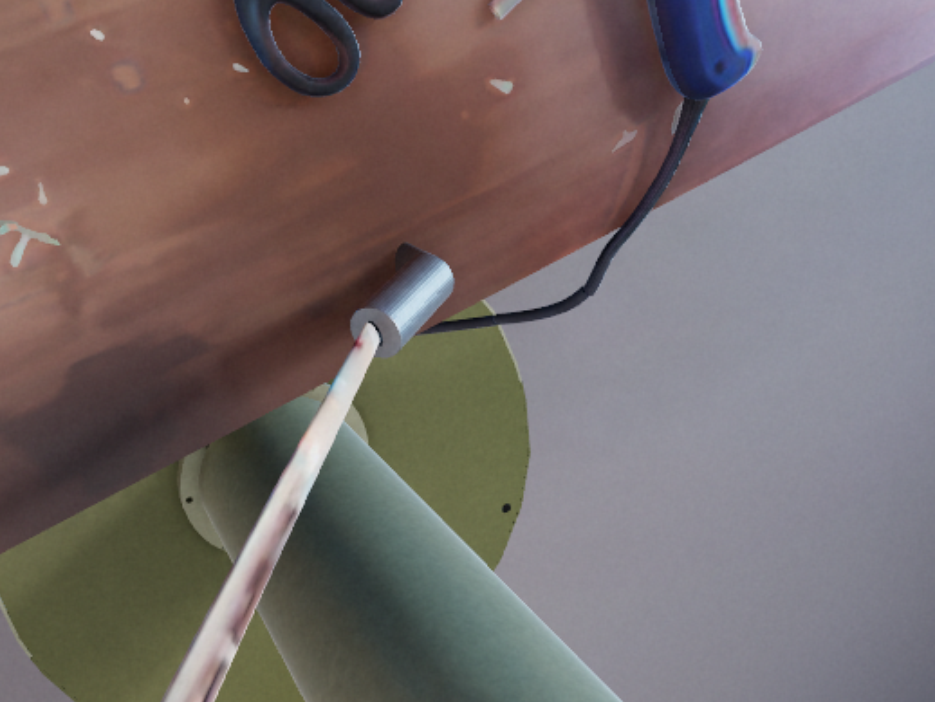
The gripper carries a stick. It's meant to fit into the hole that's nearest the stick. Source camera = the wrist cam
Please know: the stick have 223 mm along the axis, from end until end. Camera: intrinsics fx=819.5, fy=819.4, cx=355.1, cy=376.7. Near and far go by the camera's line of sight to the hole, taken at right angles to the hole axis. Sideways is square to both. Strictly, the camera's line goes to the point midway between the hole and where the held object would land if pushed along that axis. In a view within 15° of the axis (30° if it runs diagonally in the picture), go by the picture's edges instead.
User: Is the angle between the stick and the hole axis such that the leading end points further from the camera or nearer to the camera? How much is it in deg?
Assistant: 16 degrees further
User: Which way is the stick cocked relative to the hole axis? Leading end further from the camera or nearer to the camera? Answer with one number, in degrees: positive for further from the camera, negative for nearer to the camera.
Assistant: 16
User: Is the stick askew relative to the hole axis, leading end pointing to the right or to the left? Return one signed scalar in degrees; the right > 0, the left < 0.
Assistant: -9
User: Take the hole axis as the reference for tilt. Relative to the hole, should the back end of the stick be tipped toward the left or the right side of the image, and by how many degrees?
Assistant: Toward the left side, 9 degrees
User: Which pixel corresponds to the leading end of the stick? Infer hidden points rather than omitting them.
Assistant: (372, 332)
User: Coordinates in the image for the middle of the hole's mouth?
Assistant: (375, 333)
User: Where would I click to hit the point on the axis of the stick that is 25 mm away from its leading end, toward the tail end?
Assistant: (356, 365)
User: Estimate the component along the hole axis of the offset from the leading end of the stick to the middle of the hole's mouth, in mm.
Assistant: 2.9
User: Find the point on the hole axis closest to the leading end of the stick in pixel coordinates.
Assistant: (371, 337)
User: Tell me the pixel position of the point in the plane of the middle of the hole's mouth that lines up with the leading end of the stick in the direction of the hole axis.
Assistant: (376, 328)
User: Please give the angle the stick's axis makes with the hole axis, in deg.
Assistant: 18
